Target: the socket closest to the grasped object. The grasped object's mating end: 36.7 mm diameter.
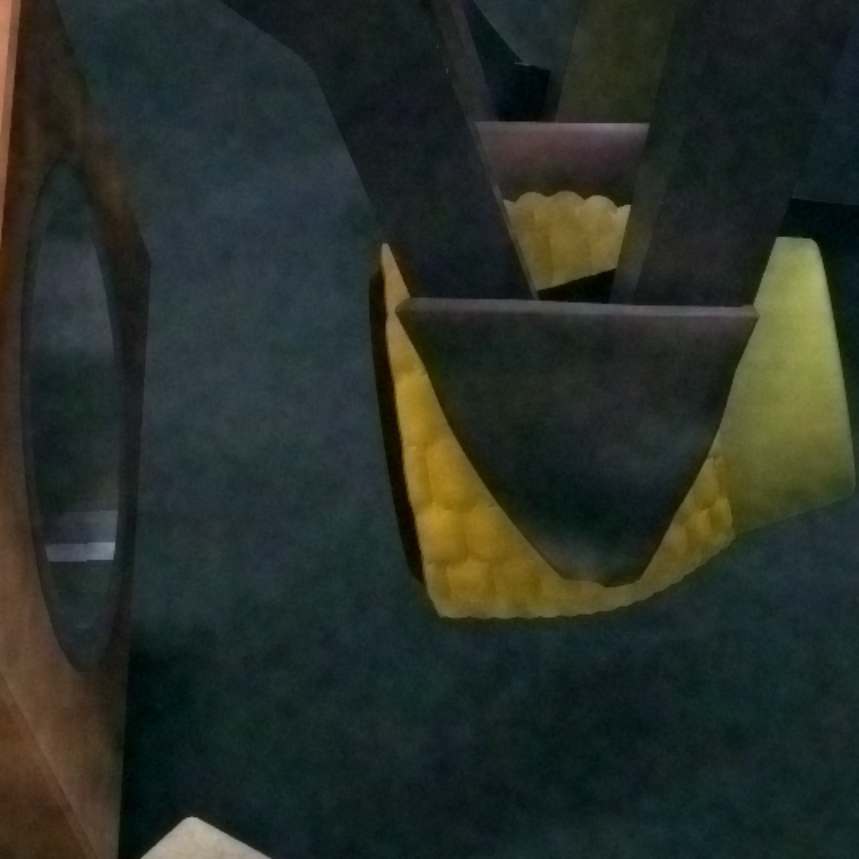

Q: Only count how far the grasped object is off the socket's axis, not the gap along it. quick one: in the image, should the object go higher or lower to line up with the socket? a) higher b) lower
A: a

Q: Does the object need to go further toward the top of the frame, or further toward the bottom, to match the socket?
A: Further toward the top

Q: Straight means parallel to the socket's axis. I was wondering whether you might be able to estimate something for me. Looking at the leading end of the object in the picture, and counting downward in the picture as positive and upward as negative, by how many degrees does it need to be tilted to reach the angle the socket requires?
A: -5°

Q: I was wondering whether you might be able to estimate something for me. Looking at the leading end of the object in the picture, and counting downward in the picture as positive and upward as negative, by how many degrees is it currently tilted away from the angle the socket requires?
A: +5°

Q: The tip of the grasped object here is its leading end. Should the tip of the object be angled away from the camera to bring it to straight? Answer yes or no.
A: yes

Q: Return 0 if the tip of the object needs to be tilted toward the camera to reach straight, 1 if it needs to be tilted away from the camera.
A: 1

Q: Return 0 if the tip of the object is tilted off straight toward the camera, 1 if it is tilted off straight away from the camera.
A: 0

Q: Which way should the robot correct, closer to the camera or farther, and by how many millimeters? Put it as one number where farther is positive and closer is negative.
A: -5.5 mm

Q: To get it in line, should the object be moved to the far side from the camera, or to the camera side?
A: To the camera side, 5.5 mm.

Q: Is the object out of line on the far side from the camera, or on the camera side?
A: On the far side from the camera, 5.5 mm.
